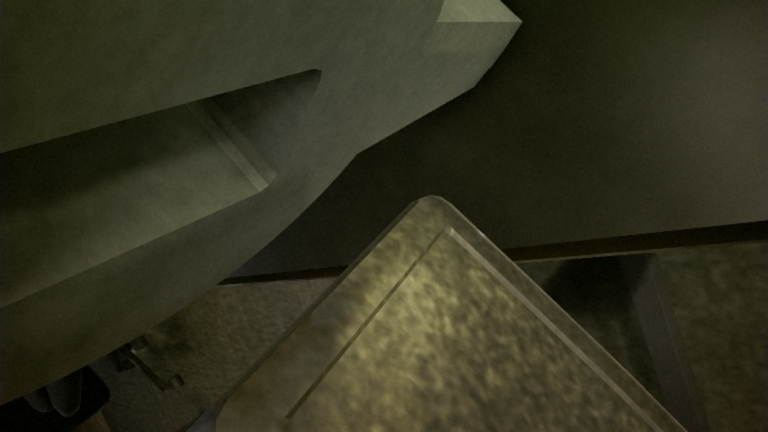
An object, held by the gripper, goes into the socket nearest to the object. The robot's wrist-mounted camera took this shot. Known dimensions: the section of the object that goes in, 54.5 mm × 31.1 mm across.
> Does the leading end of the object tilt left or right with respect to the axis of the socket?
Left

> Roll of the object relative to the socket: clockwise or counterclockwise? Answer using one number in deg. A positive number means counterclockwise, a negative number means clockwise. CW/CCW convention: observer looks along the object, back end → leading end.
-2

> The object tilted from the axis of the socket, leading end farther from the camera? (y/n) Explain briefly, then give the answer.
Leading end at [297, 314]
20 mm back along its center line: [395, 414]
If it were straight, that would be at [389, 425]
The difference has a component of 1.8 px farther from the camera
At about 0.67 px/mm, that's 1.8 / 0.67 = 2.7 mm
Its back end leans asin(2.7 / 20) = 8° that way, so its leading end points closer to the camera
So: No

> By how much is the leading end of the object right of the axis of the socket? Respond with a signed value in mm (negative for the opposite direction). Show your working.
Leading end at [297, 314], socket at [160, 183]
Gap along the axis ≈ 29.0 mm
Pushed straight in, it lands at [179, 170]
Its miss has a component of 22.9 px right
Scale that way ≈ 6.75 px/mm
Offset = 22.9 / 6.75 = 3.4 mm
So: 3.4

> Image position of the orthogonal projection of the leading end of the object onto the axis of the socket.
[278, 329]
